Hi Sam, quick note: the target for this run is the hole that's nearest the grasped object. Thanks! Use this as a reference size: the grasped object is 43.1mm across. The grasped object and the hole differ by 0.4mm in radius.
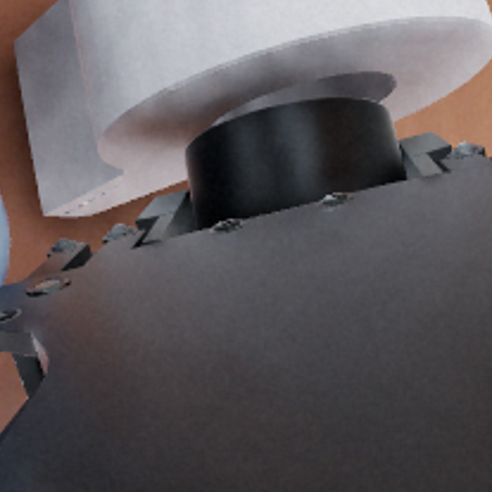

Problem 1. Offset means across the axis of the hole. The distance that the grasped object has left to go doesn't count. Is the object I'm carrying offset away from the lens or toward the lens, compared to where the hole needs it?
It's offset toward the lens.
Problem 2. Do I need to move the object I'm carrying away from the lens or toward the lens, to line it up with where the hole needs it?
I need to move it away from the lens.
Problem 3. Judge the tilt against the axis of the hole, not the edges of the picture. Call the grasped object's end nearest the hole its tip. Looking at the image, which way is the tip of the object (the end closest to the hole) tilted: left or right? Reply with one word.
right
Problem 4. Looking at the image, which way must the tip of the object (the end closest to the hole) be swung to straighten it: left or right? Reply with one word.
left
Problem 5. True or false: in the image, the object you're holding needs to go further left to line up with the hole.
False
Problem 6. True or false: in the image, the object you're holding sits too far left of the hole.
True
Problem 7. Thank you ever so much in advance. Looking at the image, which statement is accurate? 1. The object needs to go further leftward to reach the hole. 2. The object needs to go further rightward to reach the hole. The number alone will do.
2
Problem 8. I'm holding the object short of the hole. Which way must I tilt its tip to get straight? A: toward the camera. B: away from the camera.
A
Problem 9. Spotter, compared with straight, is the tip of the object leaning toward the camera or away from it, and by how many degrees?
Away from the camera, 3.9°
